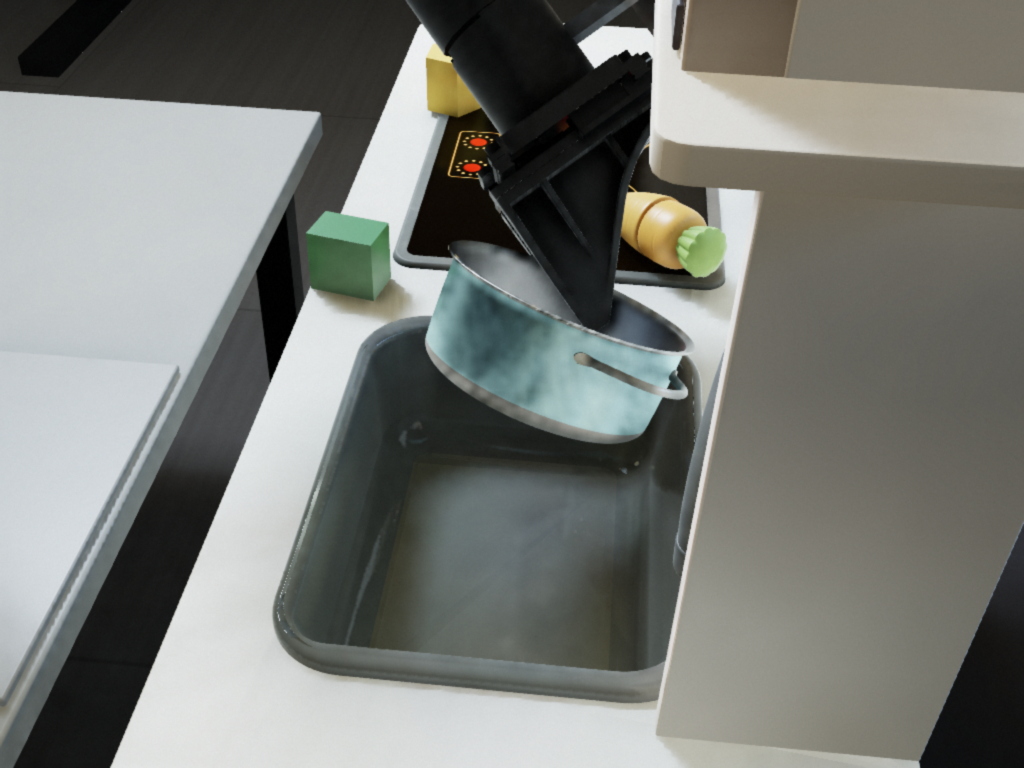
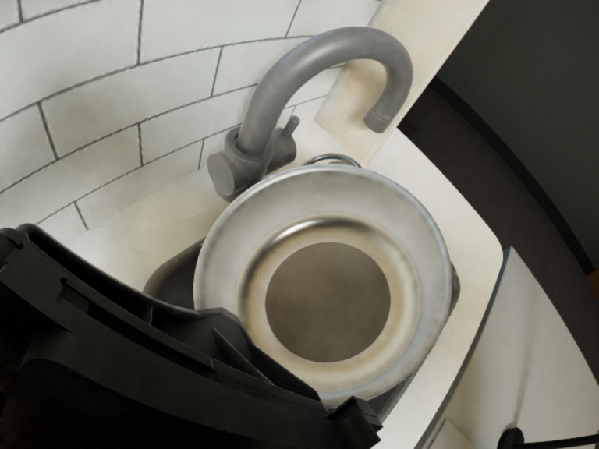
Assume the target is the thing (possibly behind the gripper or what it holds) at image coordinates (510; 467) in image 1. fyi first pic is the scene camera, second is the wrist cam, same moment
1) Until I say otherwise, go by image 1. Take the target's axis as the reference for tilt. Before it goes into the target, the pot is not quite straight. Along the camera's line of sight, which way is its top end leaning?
Away from the camera
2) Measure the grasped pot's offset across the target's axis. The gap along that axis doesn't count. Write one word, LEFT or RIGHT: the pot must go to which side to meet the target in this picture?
LEFT
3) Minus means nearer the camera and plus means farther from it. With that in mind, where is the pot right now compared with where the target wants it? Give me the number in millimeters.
+24.0 mm
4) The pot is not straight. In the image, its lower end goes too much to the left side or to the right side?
left
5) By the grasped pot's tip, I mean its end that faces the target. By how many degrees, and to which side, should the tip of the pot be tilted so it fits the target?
20° to the right
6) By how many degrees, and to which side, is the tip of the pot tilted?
20° to the left
